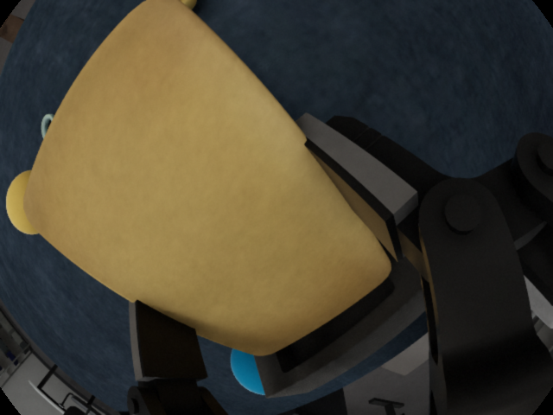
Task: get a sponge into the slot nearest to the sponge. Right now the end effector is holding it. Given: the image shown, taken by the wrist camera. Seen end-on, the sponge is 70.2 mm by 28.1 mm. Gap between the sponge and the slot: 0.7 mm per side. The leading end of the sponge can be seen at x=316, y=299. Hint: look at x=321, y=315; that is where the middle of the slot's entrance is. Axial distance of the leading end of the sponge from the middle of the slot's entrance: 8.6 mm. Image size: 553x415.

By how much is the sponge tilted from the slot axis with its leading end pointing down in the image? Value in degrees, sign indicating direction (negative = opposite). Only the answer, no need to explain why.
+12
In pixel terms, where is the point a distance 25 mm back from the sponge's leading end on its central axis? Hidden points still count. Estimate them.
x=282, y=276
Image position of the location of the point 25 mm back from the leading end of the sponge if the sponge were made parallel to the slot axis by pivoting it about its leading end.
x=274, y=288
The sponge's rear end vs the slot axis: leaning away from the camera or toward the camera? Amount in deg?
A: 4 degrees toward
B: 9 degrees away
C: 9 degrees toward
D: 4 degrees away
A
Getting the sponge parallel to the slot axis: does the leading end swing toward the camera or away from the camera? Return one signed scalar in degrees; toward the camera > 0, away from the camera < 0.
+4
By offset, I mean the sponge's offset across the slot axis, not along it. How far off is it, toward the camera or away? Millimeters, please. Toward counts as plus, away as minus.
+1.6 mm
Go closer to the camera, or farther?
Farther.
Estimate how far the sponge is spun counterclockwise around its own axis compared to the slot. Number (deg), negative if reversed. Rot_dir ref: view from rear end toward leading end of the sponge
-1
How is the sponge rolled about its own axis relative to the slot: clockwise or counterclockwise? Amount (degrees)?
1 degree clockwise
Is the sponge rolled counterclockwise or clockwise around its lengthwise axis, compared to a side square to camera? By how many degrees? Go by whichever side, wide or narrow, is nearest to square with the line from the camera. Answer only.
25 degrees clockwise
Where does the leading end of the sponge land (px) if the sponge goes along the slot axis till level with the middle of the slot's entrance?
x=327, y=302
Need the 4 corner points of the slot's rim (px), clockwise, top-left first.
x=267, y=329, x=359, y=243, x=397, y=287, x=283, y=374
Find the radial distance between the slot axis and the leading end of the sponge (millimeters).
7.0
